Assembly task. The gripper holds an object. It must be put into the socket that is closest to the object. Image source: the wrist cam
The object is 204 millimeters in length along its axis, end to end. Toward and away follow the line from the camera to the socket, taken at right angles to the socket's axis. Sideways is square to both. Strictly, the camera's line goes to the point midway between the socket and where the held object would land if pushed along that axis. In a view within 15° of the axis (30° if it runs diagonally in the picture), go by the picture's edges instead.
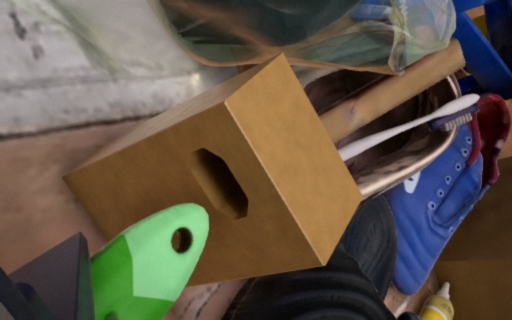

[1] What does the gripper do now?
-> Swing the object's rear end 7 deg closer to the camera, pivoting on its leading end. Move the object 1.8 mm left. Then slide it straight in.
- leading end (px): [202, 210]
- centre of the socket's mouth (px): [219, 184]
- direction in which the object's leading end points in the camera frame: [0.52, -0.55, 0.65]
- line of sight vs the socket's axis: 47 deg
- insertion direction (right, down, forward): [0.46, -0.50, 0.74]
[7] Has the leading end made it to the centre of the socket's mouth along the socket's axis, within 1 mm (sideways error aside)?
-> no
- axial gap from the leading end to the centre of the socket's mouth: 14.1 mm
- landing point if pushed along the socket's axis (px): [223, 187]
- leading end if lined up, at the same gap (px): [197, 207]
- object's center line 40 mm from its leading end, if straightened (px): [125, 293]
